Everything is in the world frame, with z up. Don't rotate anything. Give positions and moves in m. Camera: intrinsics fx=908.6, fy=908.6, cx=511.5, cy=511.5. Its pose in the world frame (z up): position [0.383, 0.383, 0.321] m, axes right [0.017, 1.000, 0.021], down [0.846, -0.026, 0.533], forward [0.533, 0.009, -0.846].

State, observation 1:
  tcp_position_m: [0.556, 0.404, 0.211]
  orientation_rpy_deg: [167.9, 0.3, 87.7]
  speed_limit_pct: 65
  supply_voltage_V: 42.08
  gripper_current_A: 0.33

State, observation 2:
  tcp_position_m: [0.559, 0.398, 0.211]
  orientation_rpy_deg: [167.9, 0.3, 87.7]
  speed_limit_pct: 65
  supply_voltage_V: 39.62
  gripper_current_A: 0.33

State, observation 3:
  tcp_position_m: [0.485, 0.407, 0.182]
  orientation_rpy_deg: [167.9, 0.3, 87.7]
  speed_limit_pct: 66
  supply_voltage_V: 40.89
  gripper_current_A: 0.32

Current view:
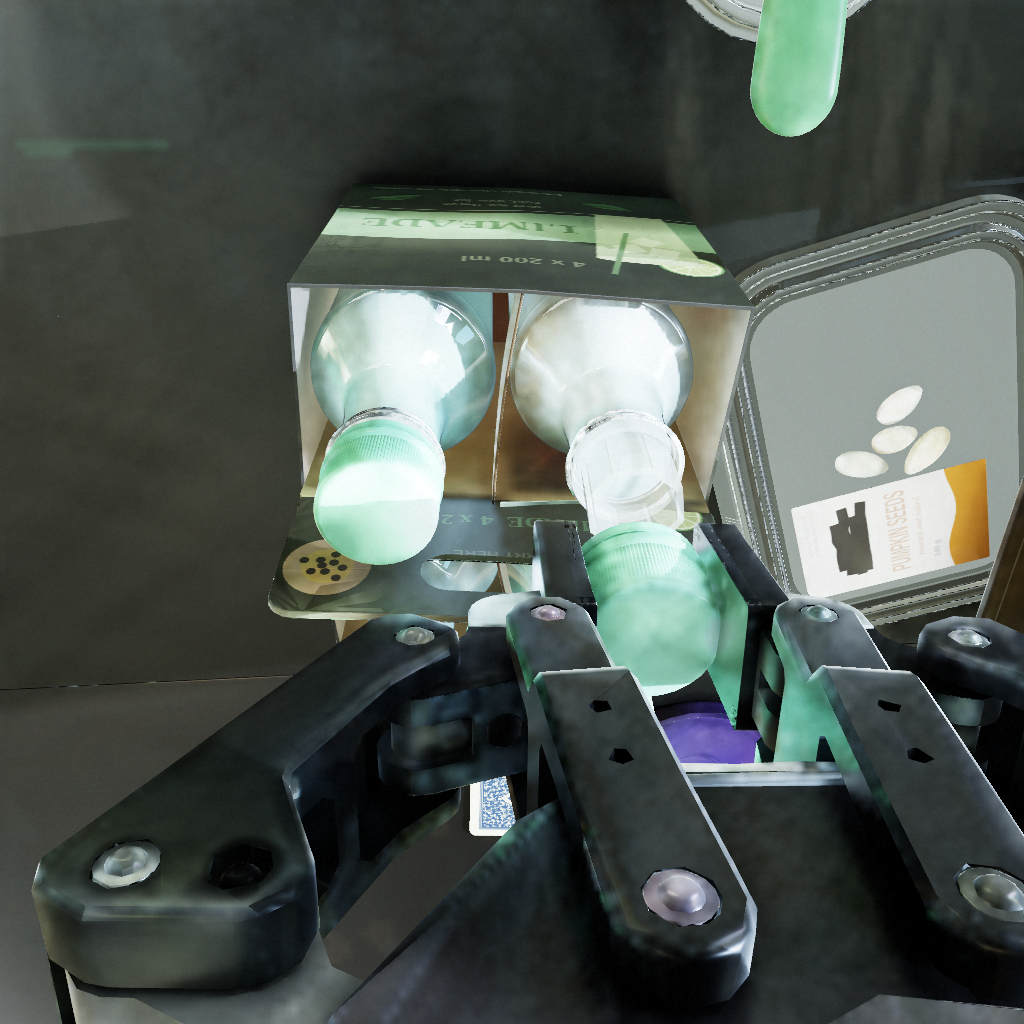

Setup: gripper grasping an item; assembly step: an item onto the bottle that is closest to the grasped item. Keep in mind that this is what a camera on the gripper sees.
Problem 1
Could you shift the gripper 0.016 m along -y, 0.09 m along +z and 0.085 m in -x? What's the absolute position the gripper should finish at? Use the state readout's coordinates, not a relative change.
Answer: [0.400, 0.391, 0.272]
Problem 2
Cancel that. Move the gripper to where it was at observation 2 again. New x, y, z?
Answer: [0.559, 0.398, 0.211]
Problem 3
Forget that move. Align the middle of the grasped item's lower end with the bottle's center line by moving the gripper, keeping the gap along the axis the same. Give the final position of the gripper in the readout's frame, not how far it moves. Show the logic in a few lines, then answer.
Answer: Now at [0.485, 0.407, 0.182]
Move by [-0.001, 0.003, 0.000]
x: 0.485 - 0.001 = 0.484
y: 0.407 + 0.003 = 0.410
z: 0.182 + 0.000 = 0.182
Answer: [0.484, 0.410, 0.182]
